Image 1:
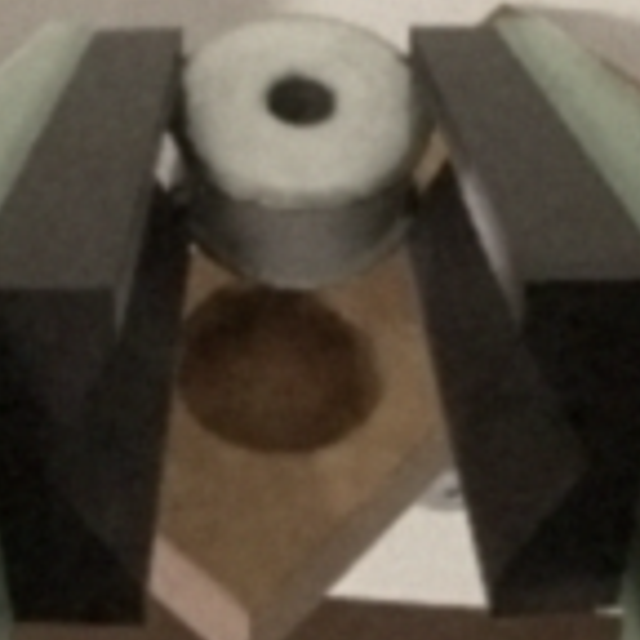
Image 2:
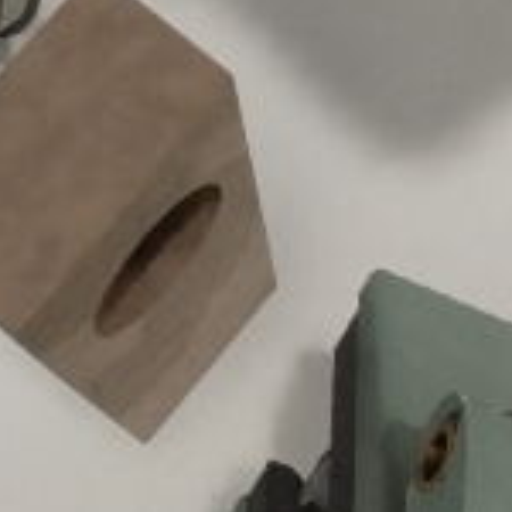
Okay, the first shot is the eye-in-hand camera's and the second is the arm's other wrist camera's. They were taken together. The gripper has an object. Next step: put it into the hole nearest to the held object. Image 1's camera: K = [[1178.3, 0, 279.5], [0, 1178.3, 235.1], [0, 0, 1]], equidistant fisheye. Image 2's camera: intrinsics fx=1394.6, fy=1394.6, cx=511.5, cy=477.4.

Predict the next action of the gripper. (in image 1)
Move the object 2.9 mm farther from the camera. Then guide it straight in.
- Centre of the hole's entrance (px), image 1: (280, 359)
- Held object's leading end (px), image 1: (294, 191)
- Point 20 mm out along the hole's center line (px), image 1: (286, 247)
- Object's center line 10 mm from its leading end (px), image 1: (299, 113)
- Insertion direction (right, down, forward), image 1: [-0.03, 0.63, 0.78]
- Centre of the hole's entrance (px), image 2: (159, 261)
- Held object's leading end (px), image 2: (349, 429)
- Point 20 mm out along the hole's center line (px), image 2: (286, 361)
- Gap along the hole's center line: 31.6 mm
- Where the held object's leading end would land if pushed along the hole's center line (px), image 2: (145, 270)
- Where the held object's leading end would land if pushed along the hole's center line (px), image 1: (282, 381)
